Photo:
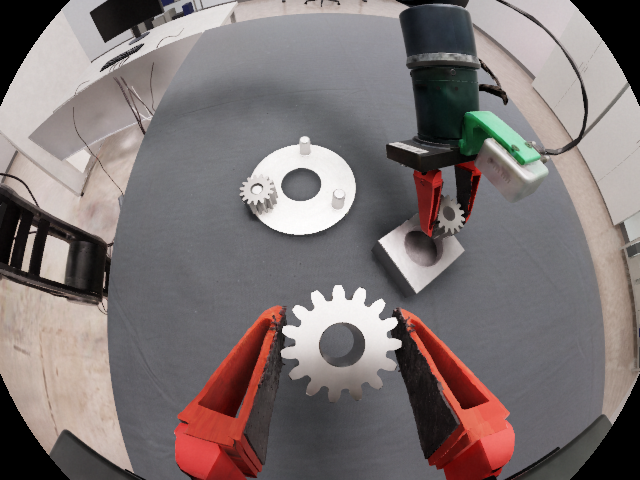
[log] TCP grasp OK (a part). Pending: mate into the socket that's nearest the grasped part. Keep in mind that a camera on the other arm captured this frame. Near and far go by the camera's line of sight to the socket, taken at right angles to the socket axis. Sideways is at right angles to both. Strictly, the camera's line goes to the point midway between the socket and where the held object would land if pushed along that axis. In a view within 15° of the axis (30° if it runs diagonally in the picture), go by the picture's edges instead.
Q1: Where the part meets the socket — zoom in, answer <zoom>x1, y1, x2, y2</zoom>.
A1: <zoom>370, 180, 490, 300</zoom>
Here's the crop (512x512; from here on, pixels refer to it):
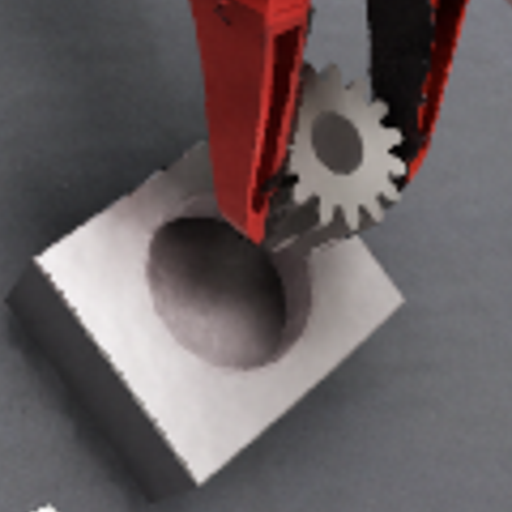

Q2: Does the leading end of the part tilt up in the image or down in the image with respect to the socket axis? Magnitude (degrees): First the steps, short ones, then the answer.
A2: Leading end at x=285, y=176
20 mm back along its center line: x=325, y=150
If it were straight, that would be at x=320, y=142
The difference has a component of 10.0 px down in the image
At about 4.14 px/mm, that's 10.0 / 4.14 = 2.4 mm
Its rear end leans asin(2.4 / 20) = 7° that way, so its leading end points up in the image
So: 7 deg up

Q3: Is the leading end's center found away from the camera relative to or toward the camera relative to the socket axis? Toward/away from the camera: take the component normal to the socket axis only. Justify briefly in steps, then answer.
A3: Leading end at x=285, y=176, socket at x=231, y=279
Gap along the axis ≈ 10.2 mm
Pushed straight in, it lands at x=269, y=192
Its miss has a component of 84.4 px away from the camera
Scale that way ≈ 3.17 px/mm
Offset = 84.4 / 3.17 = 26.6 mm
So: away

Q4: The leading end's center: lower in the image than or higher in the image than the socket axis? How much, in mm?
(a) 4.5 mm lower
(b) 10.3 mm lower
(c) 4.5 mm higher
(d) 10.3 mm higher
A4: d
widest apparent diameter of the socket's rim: 184 px
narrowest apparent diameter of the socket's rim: 156 px
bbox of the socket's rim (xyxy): [146, 194, 312, 370]
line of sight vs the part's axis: 37 deg
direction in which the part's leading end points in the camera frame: [-0.07, 0.25, 0.97]
